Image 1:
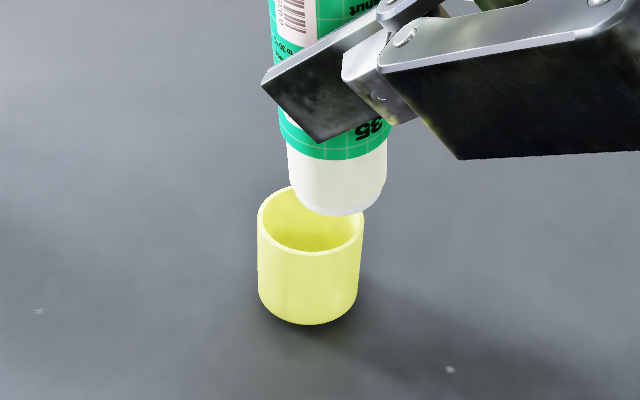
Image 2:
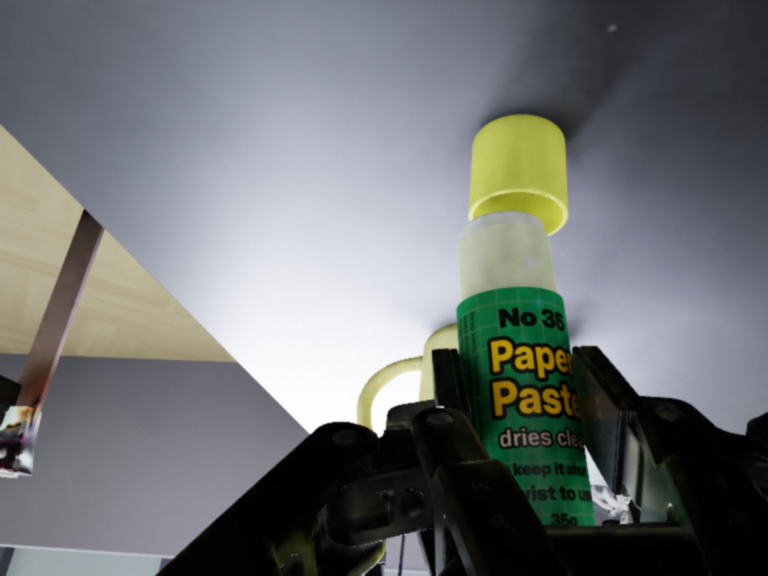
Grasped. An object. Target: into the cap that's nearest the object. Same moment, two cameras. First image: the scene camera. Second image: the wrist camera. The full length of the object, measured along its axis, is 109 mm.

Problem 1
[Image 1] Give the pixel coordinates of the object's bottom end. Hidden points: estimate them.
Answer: (338, 185)
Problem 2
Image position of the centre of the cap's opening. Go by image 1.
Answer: (310, 218)
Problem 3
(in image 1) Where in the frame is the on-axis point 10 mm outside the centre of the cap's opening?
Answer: (312, 191)
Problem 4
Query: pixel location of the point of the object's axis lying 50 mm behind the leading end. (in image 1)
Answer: (333, 44)
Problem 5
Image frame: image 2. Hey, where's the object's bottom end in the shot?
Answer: (500, 230)
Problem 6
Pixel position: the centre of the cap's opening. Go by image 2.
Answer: (517, 217)
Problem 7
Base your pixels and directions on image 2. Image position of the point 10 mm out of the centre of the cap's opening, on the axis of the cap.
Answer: (517, 245)
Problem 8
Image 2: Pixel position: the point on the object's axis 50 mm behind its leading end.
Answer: (518, 396)
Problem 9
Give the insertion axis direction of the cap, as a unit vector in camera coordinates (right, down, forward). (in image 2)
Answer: [0.10, -0.89, 0.44]
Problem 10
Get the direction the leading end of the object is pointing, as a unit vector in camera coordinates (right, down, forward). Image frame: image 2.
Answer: [-0.02, -0.92, 0.40]
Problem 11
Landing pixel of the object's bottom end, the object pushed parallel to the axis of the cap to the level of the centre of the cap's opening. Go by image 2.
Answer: (501, 205)
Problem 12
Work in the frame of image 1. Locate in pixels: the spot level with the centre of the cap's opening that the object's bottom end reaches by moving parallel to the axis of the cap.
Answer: (336, 209)
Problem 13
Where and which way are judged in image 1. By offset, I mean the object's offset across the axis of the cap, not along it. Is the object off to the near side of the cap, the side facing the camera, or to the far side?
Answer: far
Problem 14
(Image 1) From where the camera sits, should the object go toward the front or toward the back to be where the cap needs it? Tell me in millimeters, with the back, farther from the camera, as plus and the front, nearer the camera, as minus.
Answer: -4 mm
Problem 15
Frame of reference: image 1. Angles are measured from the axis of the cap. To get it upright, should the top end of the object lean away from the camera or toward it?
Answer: away
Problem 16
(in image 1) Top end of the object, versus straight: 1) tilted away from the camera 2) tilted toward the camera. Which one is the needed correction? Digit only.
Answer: 1
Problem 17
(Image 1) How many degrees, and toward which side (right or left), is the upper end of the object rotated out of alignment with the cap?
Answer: 4° to the left
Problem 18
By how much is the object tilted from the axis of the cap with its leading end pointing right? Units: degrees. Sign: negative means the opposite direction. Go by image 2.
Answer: -6
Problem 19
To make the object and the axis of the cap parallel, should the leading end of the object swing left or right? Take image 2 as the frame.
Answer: right
